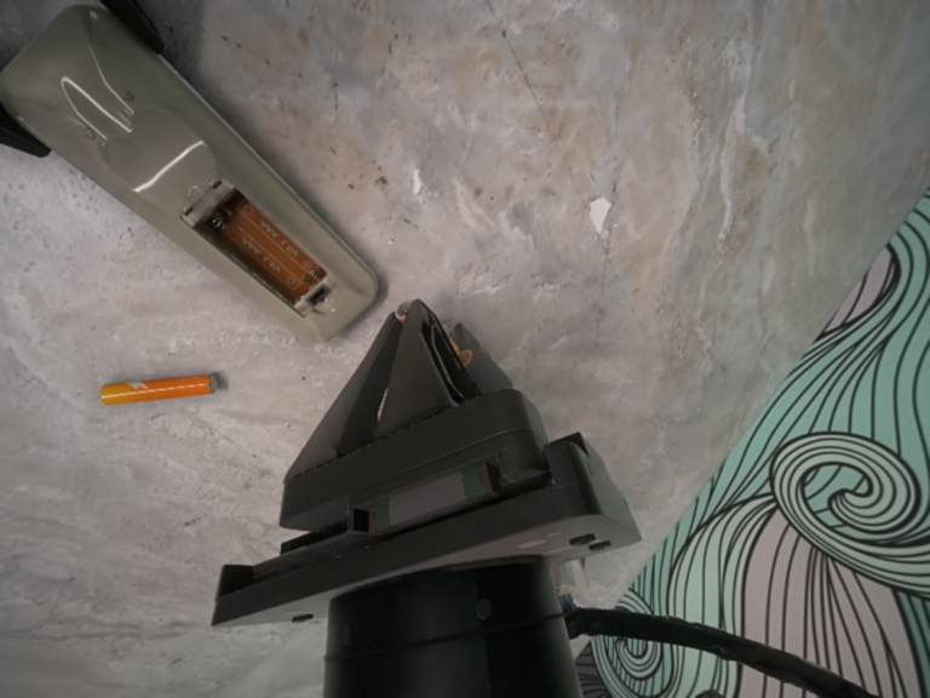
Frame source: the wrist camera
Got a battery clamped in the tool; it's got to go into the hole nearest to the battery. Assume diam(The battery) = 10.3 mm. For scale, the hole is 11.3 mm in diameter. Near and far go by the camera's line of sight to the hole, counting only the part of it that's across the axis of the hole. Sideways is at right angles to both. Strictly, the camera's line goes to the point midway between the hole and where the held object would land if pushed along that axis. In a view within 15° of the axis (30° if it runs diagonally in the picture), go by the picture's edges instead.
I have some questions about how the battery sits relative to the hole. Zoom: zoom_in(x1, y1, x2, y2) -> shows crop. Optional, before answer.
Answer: zoom_in(390, 300, 520, 430)
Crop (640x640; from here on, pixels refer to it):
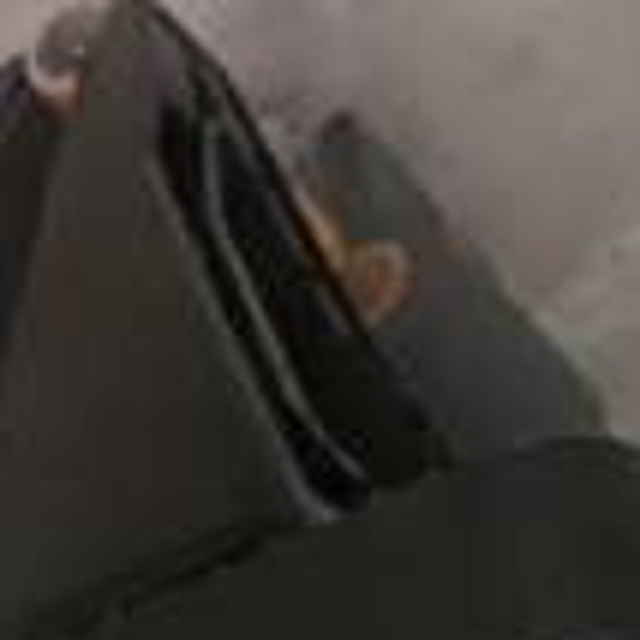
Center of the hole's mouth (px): x=356, y=290
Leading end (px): x=302, y=265
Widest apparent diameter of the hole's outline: 105 px
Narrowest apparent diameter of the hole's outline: 57 px
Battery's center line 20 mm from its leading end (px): x=207, y=172
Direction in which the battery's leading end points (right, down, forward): [0.43, 0.46, 0.78]
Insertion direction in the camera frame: [0.59, 0.61, 0.54]
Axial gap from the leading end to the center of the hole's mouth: 7 mm
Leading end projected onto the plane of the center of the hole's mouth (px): x=342, y=304

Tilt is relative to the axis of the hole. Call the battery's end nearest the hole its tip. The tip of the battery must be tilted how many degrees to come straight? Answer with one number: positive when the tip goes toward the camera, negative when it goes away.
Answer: +18°

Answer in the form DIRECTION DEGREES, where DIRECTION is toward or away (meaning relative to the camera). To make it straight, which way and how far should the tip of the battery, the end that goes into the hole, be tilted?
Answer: toward 18
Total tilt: 18°
